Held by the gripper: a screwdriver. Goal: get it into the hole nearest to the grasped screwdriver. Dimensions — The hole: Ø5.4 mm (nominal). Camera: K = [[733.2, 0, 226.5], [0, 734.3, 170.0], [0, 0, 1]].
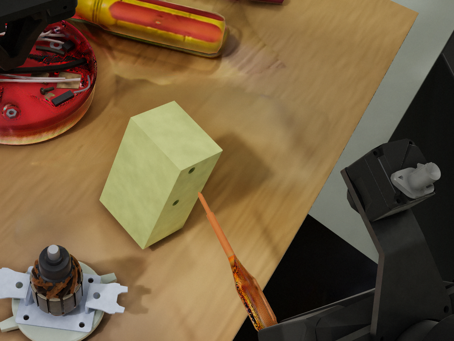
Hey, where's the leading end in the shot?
[198, 192]
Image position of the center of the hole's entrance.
[191, 170]
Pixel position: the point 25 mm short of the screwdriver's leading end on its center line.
[217, 228]
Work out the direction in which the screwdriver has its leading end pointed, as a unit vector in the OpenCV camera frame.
[-0.44, -0.83, 0.33]
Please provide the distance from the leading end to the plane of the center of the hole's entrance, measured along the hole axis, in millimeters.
11
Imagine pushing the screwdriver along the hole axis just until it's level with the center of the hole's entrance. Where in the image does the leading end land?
[185, 178]
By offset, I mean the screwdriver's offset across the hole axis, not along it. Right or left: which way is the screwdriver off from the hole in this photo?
It's off to the left.
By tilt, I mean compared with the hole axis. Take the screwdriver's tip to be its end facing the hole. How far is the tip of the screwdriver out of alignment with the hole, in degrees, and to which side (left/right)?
15 degrees, right
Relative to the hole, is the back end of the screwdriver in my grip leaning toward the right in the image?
No
